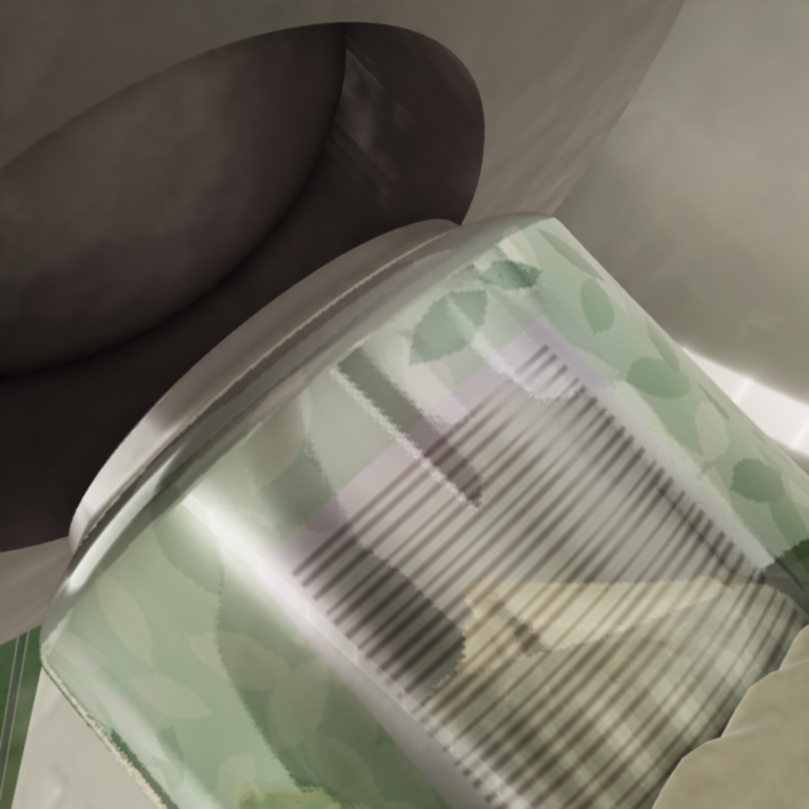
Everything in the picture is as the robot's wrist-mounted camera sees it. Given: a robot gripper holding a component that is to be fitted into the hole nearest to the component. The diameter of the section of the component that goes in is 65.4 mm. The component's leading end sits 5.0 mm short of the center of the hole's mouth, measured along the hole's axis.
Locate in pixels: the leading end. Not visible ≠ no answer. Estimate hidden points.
(284, 390)

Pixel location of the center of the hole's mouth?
(236, 342)

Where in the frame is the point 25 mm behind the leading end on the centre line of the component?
(436, 563)

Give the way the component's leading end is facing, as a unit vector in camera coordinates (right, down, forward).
[-0.67, -0.74, 0.09]

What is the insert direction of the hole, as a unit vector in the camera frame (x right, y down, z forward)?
[-0.63, -0.75, 0.18]

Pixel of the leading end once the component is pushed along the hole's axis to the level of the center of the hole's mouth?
(257, 357)

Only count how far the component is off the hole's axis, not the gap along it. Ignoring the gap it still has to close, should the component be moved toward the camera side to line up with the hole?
Yes

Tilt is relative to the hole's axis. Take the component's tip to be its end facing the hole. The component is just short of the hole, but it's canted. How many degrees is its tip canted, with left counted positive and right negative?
+3°

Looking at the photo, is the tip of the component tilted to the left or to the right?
To the left.

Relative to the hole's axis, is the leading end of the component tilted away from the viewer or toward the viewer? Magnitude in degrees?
5° toward

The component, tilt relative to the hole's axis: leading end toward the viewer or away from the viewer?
Toward
